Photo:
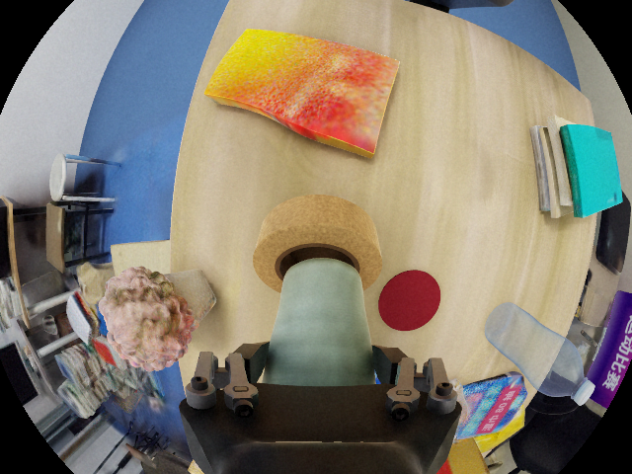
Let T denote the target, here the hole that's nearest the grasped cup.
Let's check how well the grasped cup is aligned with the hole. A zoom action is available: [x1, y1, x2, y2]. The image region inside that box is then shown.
[200, 210, 440, 450]
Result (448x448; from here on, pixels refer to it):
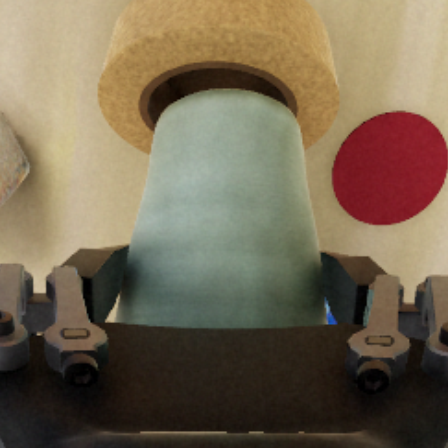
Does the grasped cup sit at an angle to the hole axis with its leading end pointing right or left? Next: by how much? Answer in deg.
0°
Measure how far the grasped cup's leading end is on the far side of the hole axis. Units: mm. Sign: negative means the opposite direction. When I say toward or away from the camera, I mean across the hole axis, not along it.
-7
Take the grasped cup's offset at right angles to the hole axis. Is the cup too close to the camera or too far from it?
Too close
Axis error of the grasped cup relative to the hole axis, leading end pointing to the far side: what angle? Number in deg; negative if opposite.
-1
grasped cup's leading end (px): [227, 127]
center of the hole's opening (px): [217, 114]
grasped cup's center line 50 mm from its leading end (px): [225, 228]
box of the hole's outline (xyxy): [147, 68, 288, 149]
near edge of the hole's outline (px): [218, 67]
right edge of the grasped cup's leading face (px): [294, 129]
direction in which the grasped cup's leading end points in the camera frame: [0.04, -0.73, 0.69]
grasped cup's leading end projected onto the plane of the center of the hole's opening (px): [228, 106]
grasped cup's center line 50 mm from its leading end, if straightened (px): [225, 228]
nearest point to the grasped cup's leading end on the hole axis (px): [216, 135]
